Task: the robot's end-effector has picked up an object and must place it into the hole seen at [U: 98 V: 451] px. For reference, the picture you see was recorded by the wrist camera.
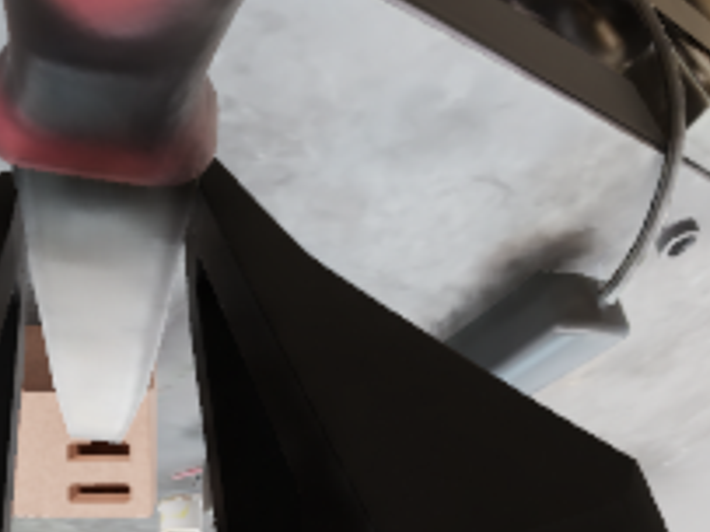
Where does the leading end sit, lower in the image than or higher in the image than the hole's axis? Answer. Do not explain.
Higher

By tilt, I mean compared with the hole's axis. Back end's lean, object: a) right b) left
a

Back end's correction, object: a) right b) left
b

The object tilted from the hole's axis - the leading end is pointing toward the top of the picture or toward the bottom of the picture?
Down

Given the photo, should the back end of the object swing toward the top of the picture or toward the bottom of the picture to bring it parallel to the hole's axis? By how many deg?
13° down

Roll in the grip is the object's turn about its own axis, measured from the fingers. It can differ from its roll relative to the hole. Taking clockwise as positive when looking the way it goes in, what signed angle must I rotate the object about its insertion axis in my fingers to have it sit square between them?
-8°

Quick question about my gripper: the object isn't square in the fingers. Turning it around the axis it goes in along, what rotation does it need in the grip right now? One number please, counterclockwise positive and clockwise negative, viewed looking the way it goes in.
8°
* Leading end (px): (95, 434)
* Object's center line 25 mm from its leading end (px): (97, 421)
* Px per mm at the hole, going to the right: 2.9

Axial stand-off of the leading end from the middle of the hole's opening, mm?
Can't tell exactly from nearly end-on: roughly 0 to 26 mm. A side view would help.
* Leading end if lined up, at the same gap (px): (93, 455)
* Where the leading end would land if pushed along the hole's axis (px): (100, 432)
